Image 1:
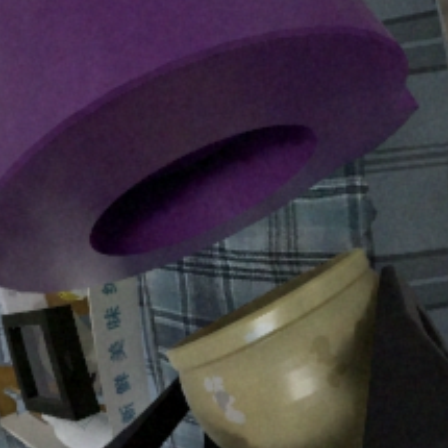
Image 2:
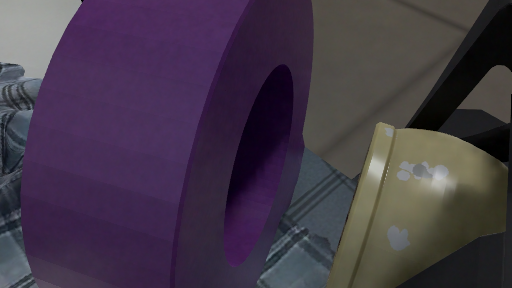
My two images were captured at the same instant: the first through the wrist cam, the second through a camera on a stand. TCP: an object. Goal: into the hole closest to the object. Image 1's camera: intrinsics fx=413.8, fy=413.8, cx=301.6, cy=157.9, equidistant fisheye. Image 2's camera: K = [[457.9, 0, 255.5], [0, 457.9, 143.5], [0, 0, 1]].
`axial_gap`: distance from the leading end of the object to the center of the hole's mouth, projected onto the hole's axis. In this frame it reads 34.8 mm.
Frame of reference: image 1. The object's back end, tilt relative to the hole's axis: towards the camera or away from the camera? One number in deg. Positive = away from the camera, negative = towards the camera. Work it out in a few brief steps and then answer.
If it were straight, the object would be seen about 89° from end-on
It's seen about 93° from end-on
Its back end leans 93 - 89 = 4° away from the camera, so its leading end points towards the camera
So: +4
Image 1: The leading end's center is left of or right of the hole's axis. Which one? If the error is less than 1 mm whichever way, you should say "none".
none
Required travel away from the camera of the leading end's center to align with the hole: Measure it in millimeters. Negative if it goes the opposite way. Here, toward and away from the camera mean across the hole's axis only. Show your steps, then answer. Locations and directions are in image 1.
Image 1: leading end at [262, 299], hole at [208, 199]
Image 2: leading end at [348, 212], hole at [263, 165]
Let g be the gap along the axis, d the offset away from image 1's camera, and s the offset to the right in image 1
s ≈ 0.5 mm
In image 1 it looks 36.2 mm out along the axis: 0.96 g + 0.29 d = 36.2
In image 2 it looks 9.1 mm across the axis (down is positive): 0.94 d - 0.35 s = 9.1
Solving: g = 34.7 mm, d = 9.9 mm
So: -9.9
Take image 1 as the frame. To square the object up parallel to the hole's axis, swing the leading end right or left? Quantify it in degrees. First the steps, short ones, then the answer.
Leading end at [262, 299]
30 mm back along its center line: [308, 377]
If it were straight, that would be at [308, 379]
The difference has a component of 1.1 px right
At about 3.1 px/mm, that's 1.1 / 3.1 = 0.4 mm
Its back end leans asin(0.4 / 30) = 1° that way, so its leading end points left
So: right, 1°
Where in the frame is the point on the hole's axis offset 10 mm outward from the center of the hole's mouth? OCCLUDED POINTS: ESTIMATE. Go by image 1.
[222, 227]
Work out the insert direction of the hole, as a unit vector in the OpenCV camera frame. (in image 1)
[-0.49, -0.83, 0.27]
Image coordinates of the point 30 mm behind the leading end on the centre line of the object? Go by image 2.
[430, 239]
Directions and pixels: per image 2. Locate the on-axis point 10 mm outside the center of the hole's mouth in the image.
[288, 172]
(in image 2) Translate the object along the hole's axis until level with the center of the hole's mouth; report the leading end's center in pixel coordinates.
[260, 189]
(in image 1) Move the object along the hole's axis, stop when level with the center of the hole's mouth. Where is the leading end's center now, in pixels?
[213, 206]
